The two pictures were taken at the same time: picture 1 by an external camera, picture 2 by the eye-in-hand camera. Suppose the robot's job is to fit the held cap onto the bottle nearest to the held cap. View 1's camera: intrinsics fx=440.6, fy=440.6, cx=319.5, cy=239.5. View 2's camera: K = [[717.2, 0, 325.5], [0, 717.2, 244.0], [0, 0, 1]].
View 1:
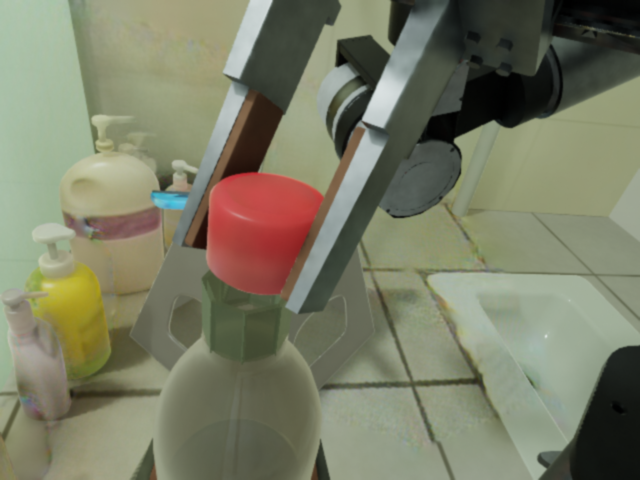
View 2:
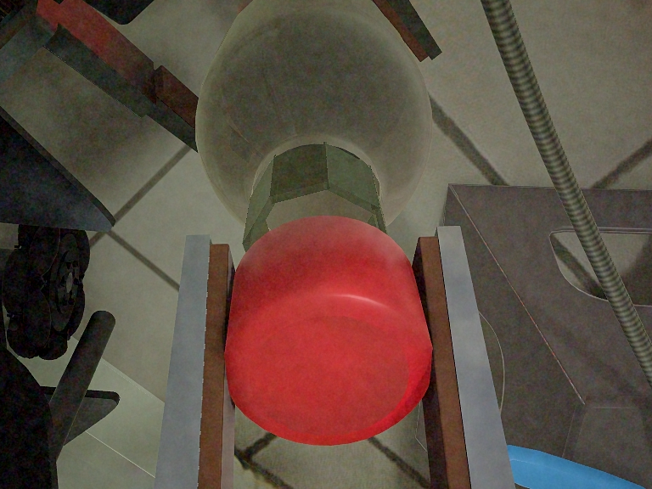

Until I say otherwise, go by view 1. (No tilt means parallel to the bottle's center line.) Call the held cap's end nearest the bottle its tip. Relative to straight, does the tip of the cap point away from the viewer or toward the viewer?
toward
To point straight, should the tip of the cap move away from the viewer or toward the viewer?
away
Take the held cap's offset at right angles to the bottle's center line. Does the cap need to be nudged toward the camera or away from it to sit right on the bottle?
Toward it
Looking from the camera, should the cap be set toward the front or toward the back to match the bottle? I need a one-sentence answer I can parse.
It should be set toward the front.
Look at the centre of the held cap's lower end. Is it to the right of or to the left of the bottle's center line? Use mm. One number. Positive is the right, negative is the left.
3
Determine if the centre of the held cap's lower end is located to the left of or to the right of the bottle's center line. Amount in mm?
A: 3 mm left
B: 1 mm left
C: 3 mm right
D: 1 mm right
C
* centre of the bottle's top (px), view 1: (249, 281)
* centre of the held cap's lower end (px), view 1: (262, 264)
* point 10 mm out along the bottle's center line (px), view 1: (251, 252)
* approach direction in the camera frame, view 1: [-0.15, 0.81, 0.56]
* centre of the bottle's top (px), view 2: (318, 251)
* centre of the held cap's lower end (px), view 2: (323, 288)
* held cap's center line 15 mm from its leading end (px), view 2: (327, 344)
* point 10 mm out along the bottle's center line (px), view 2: (319, 281)
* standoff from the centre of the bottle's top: 2 mm
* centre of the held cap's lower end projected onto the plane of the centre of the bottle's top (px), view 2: (323, 283)
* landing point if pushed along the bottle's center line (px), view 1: (261, 269)
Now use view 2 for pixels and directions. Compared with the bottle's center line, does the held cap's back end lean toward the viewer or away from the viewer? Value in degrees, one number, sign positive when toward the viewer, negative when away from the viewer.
-4
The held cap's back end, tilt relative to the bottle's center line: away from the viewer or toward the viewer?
away
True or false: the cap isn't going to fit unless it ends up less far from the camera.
True
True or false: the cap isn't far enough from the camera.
False
